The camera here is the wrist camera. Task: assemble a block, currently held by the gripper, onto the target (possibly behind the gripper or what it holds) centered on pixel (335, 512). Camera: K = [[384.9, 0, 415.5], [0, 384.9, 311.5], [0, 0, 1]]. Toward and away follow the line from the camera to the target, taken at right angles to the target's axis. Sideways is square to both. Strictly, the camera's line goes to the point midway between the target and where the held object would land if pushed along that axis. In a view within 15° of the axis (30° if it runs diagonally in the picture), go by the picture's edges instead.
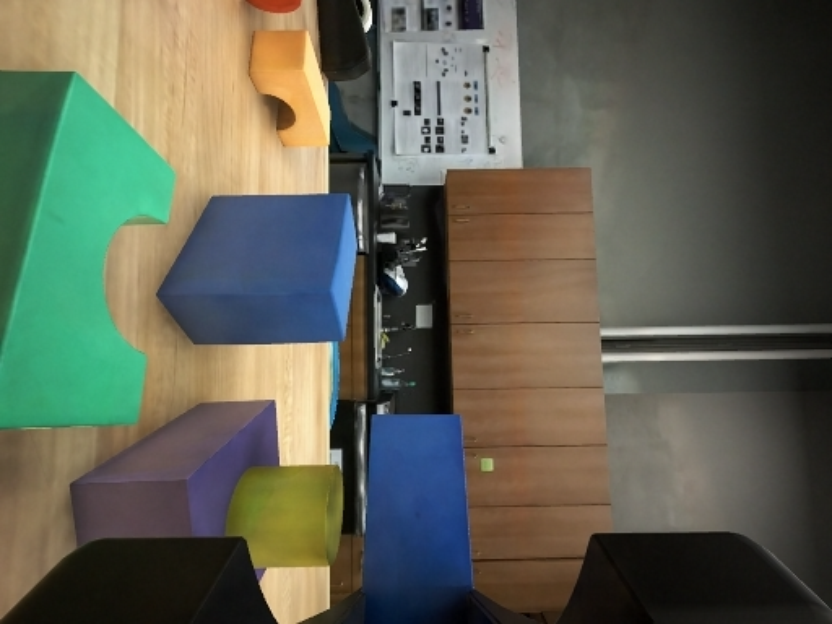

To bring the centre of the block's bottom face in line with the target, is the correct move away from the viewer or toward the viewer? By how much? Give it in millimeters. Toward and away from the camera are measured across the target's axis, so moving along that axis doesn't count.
Can't tell exactly from this view: probably between 8.0 mm toward and 7.0 mm away. A closer look or another angle would help.
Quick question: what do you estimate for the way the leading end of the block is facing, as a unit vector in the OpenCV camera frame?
[-1.00, 0.00, -0.01]
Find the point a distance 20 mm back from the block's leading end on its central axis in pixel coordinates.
(420, 525)
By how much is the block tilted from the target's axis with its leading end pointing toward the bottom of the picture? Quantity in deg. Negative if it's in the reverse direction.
-1
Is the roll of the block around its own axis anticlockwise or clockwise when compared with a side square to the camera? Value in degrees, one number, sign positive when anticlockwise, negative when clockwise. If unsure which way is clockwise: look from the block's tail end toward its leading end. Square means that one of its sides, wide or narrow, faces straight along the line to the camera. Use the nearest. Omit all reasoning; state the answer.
-3
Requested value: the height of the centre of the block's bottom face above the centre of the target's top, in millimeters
16.0
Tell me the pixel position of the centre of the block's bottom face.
(374, 525)
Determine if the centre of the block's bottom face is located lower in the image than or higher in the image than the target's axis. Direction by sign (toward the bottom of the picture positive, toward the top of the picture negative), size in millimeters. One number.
5.4
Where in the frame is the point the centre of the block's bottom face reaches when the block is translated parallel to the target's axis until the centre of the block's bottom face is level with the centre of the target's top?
(337, 526)
